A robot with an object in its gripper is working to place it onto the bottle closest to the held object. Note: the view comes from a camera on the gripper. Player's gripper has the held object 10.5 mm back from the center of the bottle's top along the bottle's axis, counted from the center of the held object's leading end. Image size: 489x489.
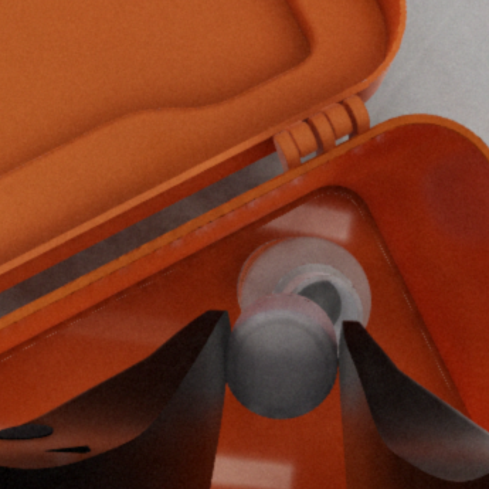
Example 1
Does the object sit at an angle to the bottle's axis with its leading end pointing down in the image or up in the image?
Up
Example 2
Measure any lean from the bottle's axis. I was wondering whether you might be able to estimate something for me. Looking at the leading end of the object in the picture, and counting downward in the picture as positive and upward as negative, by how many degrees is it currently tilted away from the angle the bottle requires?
-5°
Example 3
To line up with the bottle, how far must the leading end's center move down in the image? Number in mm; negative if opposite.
-6.5
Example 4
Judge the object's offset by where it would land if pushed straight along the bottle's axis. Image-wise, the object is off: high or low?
Low
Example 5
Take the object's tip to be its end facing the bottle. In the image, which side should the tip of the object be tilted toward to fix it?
Left
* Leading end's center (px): (284, 344)
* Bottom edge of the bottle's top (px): (324, 355)
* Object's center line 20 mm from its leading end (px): (280, 366)
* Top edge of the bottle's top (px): (324, 274)
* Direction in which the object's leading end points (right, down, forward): [-0.01, -0.19, 0.98]
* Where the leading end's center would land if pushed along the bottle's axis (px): (280, 338)
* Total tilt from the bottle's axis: 9°
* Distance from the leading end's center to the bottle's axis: 14.1 mm
